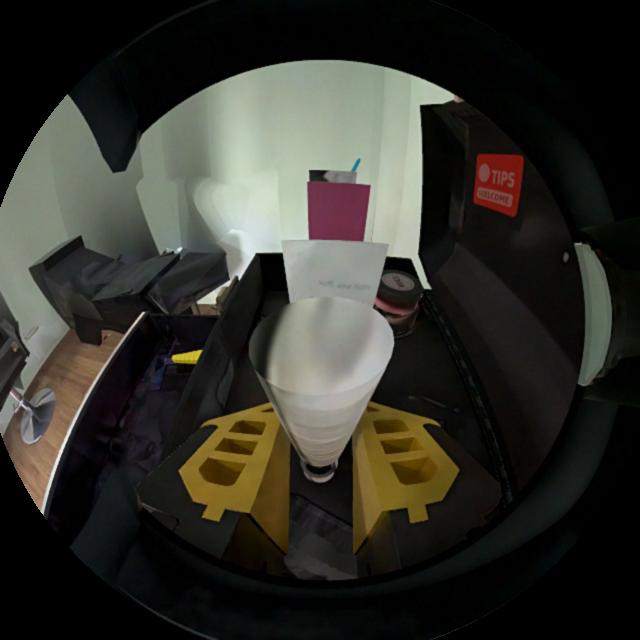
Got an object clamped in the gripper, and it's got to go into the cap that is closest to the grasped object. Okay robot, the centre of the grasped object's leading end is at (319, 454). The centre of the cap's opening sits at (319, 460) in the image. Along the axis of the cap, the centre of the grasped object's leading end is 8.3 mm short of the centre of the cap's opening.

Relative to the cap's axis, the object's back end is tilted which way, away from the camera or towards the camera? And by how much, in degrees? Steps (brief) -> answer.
If it were straight, the object would be seen about 17° from end-on
It's seen about 13° from end-on
Its back end leans 17 - 13 = 4° towards the camera, so its leading end points away from the camera
Answer: 4 degrees towards

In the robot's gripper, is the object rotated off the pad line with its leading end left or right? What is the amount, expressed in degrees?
1 degree left
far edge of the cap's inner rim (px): (319, 447)
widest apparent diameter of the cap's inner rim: 30 px
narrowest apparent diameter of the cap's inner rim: 27 px
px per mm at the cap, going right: 1.6
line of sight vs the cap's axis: 16 degrees
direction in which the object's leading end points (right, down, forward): [-0.01, 0.72, 0.69]
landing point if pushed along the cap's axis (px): (319, 458)
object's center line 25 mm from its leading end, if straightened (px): (319, 440)
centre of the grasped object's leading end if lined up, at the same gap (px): (319, 457)
